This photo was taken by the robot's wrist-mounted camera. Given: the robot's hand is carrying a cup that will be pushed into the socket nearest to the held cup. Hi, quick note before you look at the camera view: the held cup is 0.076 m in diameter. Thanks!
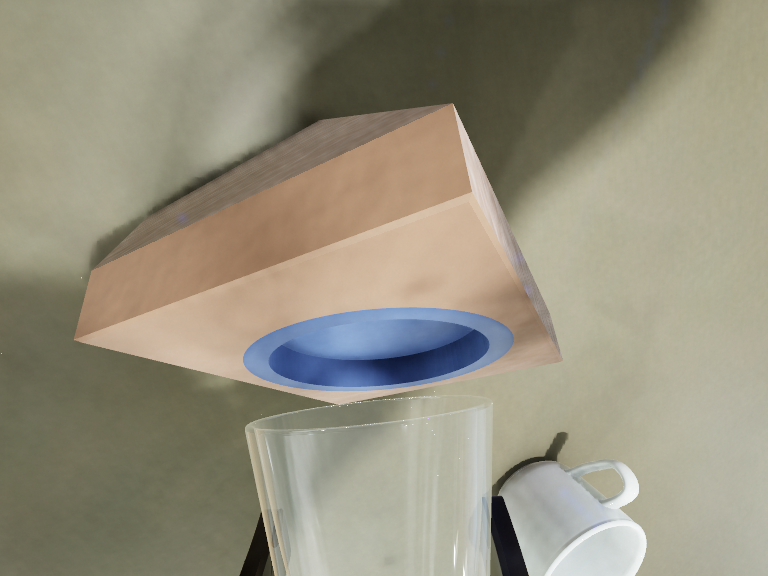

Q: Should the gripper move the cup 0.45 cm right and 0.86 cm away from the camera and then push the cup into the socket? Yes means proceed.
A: No. Swing the cup's rear end 15 deg toward the camera, pivoting on its leading end. Then make that move, and slide it straight in.
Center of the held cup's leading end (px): (370, 409)
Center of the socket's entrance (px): (380, 360)
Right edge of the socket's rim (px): (486, 352)
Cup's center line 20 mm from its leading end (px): (376, 475)
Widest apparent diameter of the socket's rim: 222 px
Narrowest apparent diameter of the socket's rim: 65 px
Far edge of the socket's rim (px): (380, 385)
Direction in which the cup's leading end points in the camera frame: [-0.10, -0.98, 0.19]
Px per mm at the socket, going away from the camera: 0.8
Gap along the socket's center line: 1.82 cm
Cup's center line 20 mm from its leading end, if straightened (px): (374, 477)
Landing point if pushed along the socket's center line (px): (366, 354)
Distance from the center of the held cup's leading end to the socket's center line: 0.97 cm
